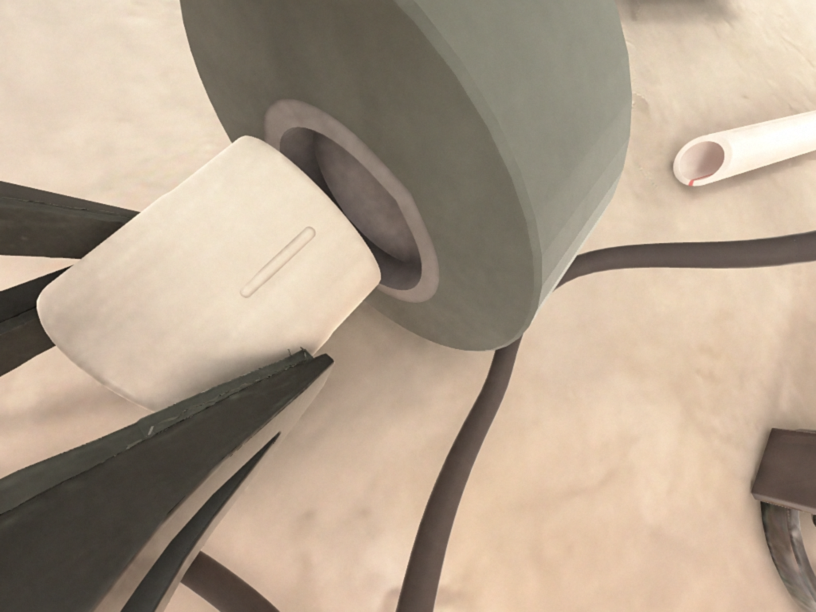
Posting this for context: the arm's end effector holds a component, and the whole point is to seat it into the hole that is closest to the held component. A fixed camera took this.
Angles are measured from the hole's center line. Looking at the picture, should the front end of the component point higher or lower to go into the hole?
lower
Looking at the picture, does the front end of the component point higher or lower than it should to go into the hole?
higher
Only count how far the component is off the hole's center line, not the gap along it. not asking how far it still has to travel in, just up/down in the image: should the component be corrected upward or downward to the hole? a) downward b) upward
a
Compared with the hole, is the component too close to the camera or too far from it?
Too far
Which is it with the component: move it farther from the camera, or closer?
Move it closer to the camera, 3.3 mm.
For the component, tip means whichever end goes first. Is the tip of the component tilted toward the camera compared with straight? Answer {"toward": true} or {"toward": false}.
{"toward": true}
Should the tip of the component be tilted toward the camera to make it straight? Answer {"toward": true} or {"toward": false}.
{"toward": false}
